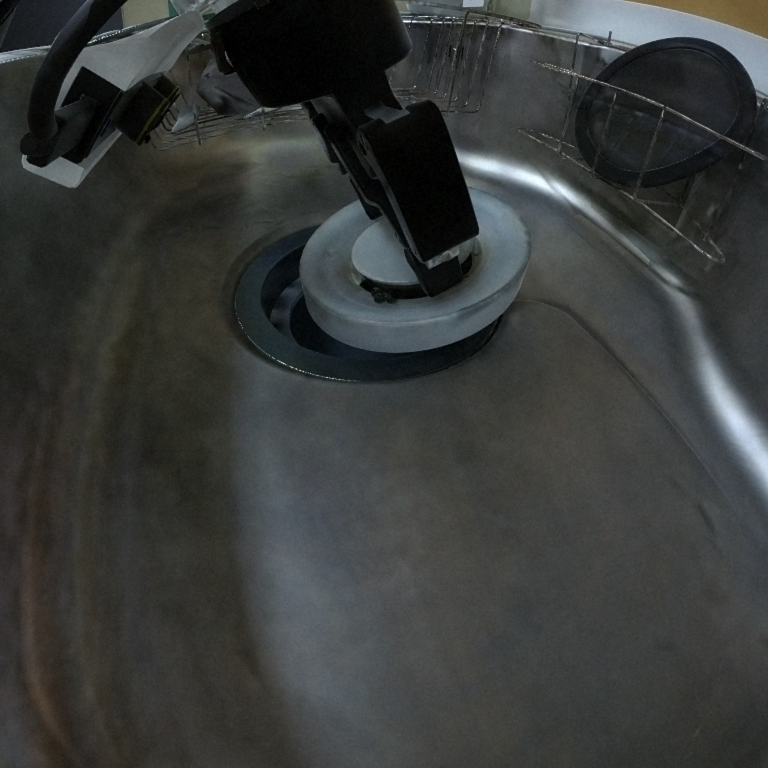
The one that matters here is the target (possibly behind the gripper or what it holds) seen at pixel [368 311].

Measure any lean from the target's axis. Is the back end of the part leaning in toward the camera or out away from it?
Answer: toward
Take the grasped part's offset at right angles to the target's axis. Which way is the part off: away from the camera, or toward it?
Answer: toward
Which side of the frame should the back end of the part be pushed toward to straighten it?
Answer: Right
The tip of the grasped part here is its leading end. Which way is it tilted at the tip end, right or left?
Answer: right
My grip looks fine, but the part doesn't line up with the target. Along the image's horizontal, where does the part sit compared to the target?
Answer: To the right of it.
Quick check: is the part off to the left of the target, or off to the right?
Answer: It's off to the right.
